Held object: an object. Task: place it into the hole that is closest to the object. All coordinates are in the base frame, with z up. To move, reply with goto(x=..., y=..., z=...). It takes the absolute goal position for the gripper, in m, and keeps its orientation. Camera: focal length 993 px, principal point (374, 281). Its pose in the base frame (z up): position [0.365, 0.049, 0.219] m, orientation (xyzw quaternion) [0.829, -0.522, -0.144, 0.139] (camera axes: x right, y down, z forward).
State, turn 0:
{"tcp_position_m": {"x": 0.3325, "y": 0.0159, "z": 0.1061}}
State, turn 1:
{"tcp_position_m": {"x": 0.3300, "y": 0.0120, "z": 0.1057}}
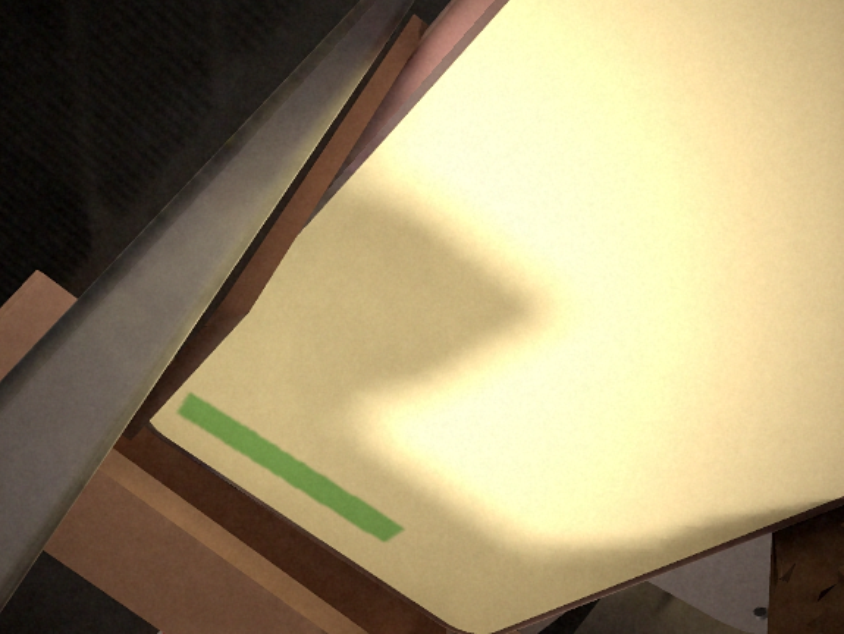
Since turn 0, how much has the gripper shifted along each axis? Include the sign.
{"x": -0.0025, "y": -0.0039, "z": -0.0004}

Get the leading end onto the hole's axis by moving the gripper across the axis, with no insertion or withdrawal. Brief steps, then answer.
Now at {"x": 0.3300, "y": 0.0120, "z": 0.1057}
Move by {"x": 0.0005, "y": 0.0054, "z": 0.0034}
x: 0.3300 + 0.0005 = 0.3305
y: 0.0120 + 0.0054 = 0.0174
z: 0.1057 + 0.0034 = 0.1091
Answer: goto(x=0.3305, y=0.0174, z=0.1091)
